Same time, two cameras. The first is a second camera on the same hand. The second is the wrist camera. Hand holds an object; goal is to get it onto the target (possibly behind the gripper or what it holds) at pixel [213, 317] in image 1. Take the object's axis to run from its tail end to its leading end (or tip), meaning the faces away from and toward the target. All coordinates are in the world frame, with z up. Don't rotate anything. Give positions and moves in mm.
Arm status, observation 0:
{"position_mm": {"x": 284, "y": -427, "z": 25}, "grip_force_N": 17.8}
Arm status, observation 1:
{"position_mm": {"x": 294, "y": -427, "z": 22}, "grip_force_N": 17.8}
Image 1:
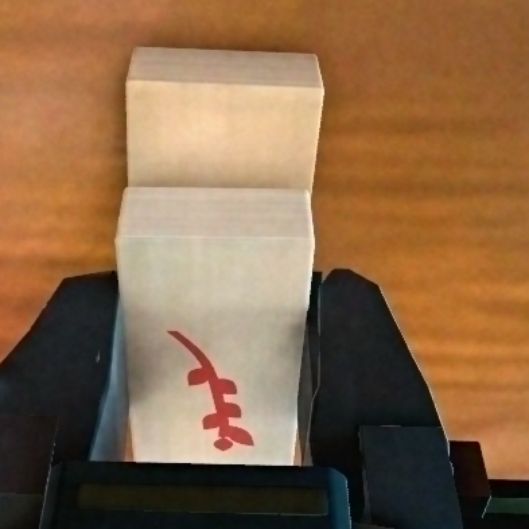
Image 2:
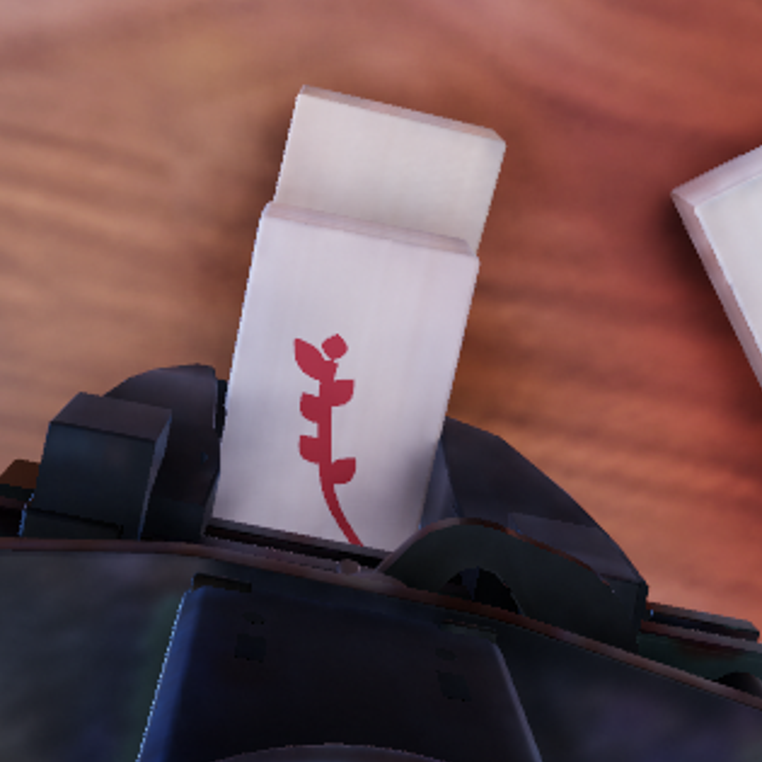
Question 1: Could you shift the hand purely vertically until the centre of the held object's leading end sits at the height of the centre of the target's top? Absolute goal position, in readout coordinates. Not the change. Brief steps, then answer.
Now at {"x": 294, "y": -427, "z": 22}
Move by {"x": 0, "y": 0, "z": -4}
x: 294 + 0 = 294
y: -427 + 0 = -427
z: 22 - 4 = 18
=> {"x": 294, "y": -427, "z": 18}
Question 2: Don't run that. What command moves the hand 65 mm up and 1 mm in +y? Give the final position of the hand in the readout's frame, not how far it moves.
{"x": 294, "y": -426, "z": 87}
